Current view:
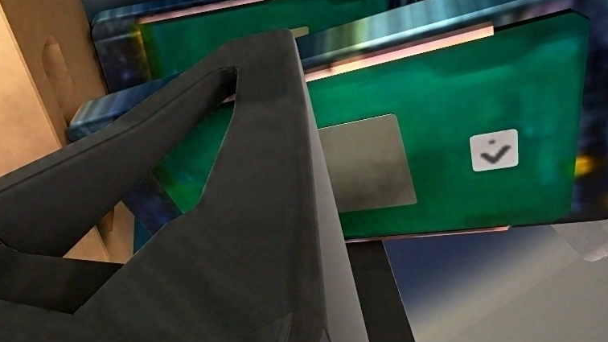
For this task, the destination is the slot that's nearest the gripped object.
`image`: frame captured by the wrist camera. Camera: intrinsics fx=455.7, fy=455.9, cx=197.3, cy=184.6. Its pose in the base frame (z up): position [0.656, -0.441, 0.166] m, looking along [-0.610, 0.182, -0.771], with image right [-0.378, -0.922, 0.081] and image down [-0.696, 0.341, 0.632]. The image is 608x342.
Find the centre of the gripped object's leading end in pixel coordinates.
[125, 186]

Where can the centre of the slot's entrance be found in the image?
[85, 141]

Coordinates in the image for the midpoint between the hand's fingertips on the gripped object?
[310, 142]

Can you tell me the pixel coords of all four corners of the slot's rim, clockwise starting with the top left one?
[52, 28], [115, 198], [112, 236], [39, 57]

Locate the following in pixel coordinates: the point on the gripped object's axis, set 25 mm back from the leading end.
[202, 173]

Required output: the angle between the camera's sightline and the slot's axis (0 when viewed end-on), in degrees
75

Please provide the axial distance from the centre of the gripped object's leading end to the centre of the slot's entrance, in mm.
9

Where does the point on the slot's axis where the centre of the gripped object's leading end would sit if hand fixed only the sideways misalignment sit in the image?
[117, 136]

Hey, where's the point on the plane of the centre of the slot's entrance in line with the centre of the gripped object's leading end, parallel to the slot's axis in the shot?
[93, 192]

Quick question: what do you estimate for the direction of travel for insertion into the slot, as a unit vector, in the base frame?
[0.23, 0.97, 0.00]

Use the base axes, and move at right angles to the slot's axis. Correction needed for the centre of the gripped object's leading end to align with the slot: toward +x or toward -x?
+x

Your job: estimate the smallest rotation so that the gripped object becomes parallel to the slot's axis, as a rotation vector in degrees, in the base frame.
[20, -5, -16]

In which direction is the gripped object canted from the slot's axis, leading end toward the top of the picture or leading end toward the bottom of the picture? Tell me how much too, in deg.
1 degree down

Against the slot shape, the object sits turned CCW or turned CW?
CCW

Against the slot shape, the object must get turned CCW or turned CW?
CW

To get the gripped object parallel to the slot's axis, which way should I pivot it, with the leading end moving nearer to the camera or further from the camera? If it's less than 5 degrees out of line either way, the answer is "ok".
Nearer

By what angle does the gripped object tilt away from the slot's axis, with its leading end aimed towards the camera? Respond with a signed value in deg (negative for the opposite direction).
-26
